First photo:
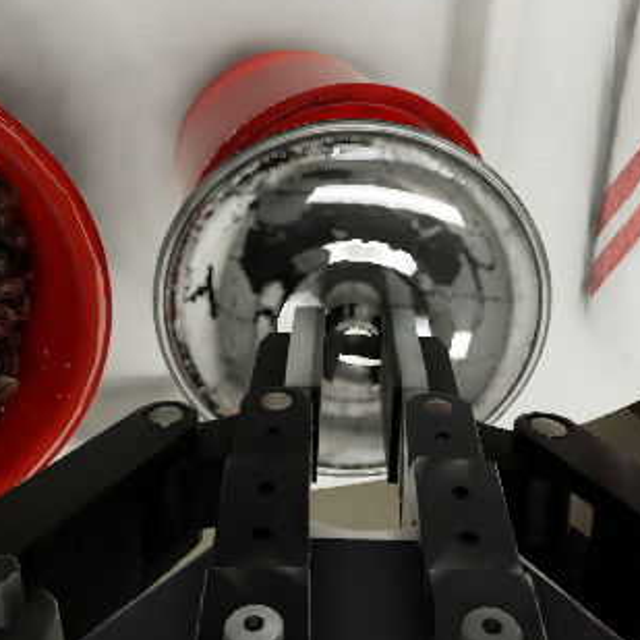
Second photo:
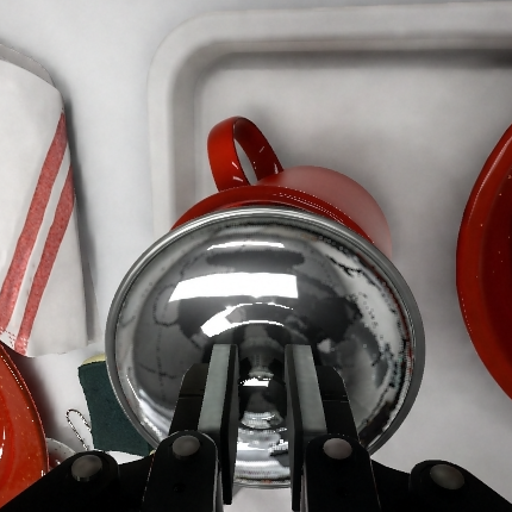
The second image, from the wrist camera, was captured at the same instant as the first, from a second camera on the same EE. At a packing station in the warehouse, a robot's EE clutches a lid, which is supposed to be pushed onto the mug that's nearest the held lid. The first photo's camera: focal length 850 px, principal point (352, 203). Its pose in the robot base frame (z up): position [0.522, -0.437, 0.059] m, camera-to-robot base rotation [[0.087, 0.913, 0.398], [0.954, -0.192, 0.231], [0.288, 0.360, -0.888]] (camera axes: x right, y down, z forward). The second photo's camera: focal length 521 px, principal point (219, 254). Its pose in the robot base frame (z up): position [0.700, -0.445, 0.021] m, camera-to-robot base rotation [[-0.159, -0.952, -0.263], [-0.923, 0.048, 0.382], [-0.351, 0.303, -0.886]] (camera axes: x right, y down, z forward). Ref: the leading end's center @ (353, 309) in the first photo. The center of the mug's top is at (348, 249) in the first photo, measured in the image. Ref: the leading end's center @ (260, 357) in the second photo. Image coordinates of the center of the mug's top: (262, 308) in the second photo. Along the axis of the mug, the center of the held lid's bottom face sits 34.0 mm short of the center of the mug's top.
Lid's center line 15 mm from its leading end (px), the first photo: (354, 340)
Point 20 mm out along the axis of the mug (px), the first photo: (370, 281)
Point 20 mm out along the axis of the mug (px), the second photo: (246, 332)
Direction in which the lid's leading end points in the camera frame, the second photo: [0.08, -0.33, 0.94]
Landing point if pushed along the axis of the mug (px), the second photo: (286, 312)
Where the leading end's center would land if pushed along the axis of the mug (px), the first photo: (317, 251)

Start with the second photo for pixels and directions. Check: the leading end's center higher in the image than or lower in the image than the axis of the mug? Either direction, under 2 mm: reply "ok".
ok

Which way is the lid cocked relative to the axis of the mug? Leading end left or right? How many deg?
16.1° left

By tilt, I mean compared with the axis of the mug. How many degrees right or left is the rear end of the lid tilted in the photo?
16.1° right.

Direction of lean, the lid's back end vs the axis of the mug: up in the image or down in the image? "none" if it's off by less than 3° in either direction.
none

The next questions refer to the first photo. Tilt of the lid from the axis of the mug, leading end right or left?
Right

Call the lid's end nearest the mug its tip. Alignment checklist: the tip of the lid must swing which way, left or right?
left
